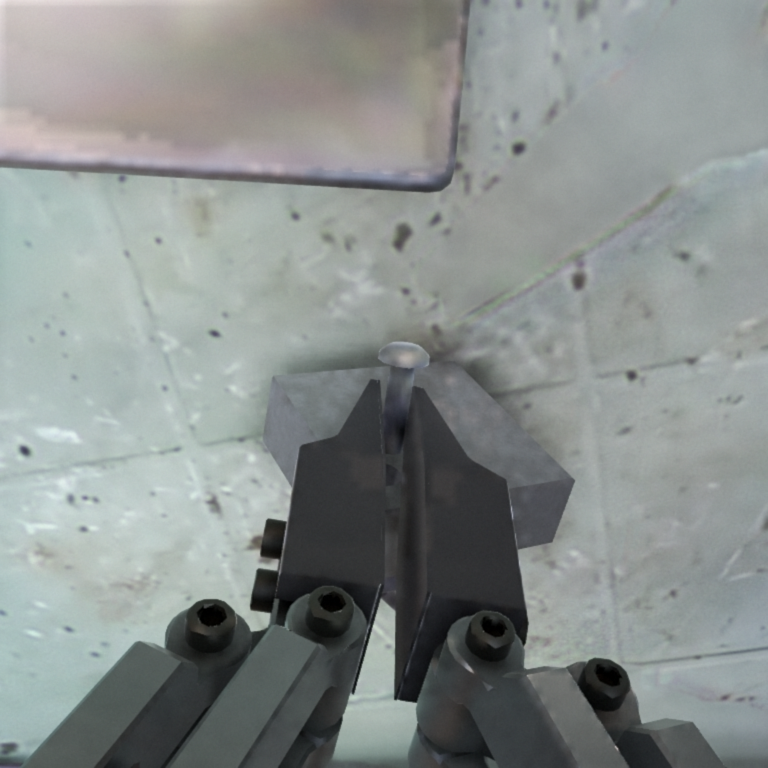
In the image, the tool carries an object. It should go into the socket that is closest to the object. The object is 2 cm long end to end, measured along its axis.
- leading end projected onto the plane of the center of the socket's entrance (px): [388, 459]
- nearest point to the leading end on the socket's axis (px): [384, 464]
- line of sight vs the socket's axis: 55 degrees
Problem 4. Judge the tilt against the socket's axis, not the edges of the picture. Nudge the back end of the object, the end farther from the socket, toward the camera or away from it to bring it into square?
Toward the camera
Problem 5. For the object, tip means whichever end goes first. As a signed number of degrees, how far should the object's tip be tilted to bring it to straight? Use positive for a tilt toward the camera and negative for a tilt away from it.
-9°
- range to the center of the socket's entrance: 16.2 cm
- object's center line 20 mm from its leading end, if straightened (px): [412, 355]
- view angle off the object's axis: 65 degrees
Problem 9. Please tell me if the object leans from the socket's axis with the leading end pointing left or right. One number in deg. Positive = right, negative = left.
4
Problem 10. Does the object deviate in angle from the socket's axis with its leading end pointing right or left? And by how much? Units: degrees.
right, 4 degrees
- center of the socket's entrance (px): [382, 474]
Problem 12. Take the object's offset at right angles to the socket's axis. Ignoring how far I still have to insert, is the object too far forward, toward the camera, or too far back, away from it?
It's too far back.
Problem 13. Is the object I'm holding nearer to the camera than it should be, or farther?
It's farther than it should be.
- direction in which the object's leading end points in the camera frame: [-0.13, 0.93, 0.35]
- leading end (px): [390, 449]
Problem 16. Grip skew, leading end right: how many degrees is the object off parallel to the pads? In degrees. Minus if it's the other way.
3
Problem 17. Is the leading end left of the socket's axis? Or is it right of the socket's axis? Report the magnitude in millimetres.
right, 0.3 mm
